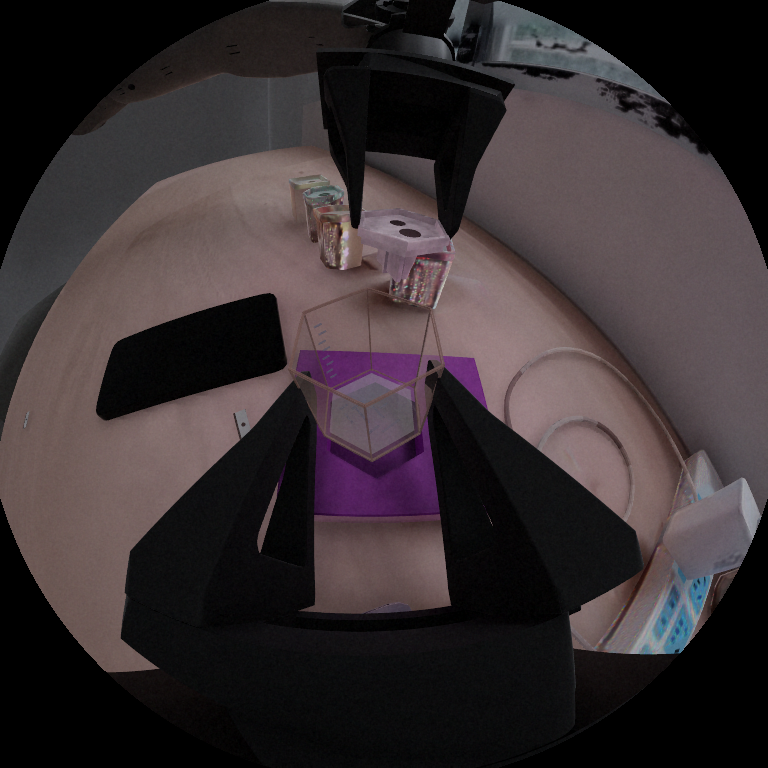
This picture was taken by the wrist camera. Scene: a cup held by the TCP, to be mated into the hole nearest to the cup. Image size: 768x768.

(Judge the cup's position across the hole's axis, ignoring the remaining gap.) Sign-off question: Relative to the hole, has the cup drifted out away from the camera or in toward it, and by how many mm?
Out away from the camera, 3 mm
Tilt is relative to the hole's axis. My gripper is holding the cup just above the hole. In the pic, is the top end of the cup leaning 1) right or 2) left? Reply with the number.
2
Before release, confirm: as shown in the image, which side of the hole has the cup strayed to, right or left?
Left
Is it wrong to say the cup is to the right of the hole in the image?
Yes
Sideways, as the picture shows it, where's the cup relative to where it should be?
Too far left
